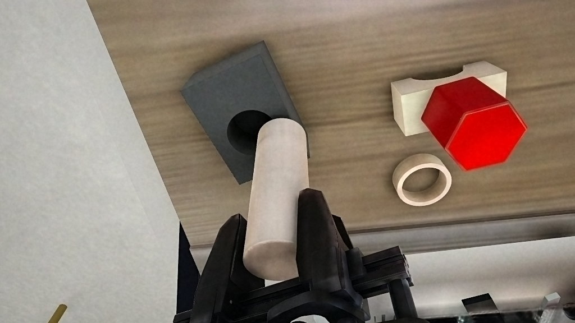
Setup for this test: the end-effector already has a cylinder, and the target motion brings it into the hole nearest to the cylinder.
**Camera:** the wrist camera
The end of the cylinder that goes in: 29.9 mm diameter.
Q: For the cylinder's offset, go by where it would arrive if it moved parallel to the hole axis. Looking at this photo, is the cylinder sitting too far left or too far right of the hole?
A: It's sitting too far right.

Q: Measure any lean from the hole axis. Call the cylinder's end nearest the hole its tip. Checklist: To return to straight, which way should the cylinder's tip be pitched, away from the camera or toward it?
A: The tip should be pitched 8.8° away from the camera.
